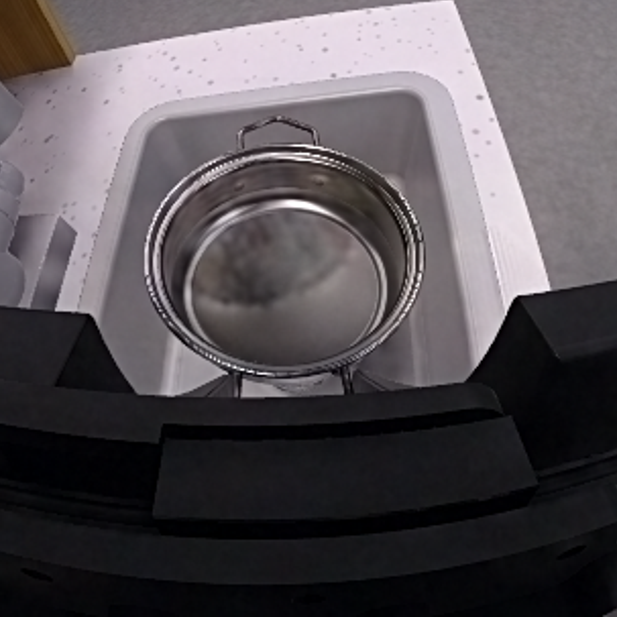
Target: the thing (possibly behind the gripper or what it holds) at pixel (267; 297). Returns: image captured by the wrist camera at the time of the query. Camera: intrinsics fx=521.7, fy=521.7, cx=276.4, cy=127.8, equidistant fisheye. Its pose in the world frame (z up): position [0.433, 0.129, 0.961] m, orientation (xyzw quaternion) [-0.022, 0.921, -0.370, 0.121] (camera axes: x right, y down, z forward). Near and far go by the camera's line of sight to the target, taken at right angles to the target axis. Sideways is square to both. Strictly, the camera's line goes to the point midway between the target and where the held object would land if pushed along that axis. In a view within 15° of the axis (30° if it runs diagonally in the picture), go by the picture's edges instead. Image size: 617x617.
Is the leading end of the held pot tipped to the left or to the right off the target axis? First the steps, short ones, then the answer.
Leading end at (284, 285)
30 mm back along its center line: (283, 243)
If it were straight, that would be at (268, 247)
The difference has a component of 15.5 px to the right
At about 2.85 px/mm, that's 15.5 / 2.85 = 5.4 mm
Its upper end leans asin(5.4 / 30) = 10° that way, so its leading end points to the left
Final answer: Left
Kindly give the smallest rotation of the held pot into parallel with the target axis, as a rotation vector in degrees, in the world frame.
[-4, 10, 0]
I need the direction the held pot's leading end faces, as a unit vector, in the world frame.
[0.17, 0.06, -0.98]
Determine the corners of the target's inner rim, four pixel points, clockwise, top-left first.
(146, 118), (420, 82), (495, 582), (52, 557)
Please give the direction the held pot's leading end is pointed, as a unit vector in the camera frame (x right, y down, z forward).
[0.03, 0.73, 0.68]
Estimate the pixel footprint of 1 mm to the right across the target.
2.4
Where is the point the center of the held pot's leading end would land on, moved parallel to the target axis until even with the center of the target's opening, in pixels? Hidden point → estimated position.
(288, 294)
